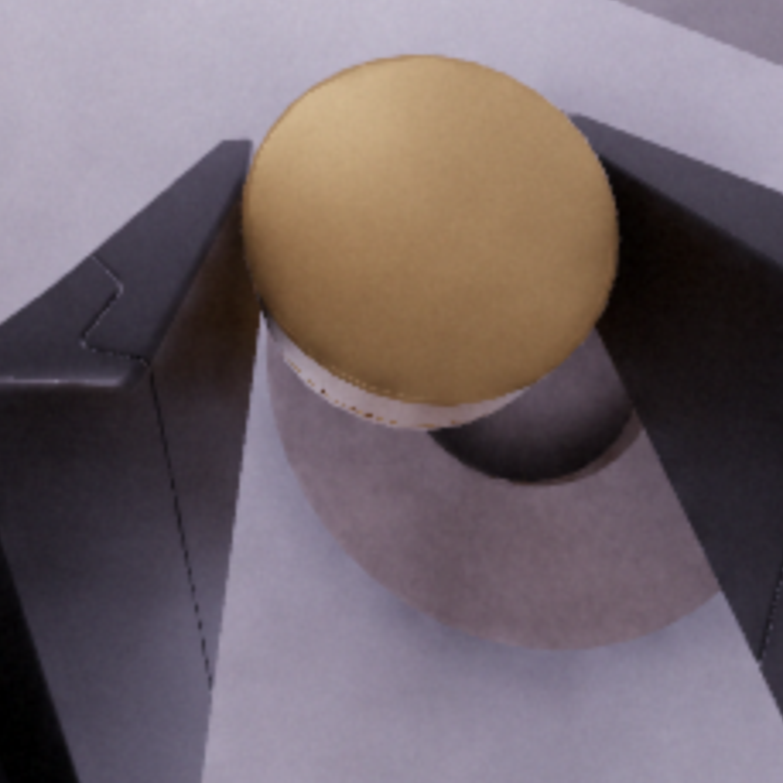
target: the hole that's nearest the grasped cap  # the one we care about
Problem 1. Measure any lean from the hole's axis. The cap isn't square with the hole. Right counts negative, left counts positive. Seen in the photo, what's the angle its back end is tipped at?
-3°
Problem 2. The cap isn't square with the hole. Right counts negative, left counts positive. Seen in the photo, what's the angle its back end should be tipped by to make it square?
3°
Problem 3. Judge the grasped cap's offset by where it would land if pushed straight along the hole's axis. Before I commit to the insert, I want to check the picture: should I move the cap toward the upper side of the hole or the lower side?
Move it toward the lower side in the picture.
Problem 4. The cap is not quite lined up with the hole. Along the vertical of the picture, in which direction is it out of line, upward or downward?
Upward
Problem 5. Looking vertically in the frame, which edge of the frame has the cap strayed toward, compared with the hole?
The top edge
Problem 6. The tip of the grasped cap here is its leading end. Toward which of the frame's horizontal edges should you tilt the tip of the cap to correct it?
Toward the top edge
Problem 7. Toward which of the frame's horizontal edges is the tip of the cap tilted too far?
Toward the bottom edge
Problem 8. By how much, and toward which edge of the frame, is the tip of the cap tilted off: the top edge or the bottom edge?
5° toward the bottom edge
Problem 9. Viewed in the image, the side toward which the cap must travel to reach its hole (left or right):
Right
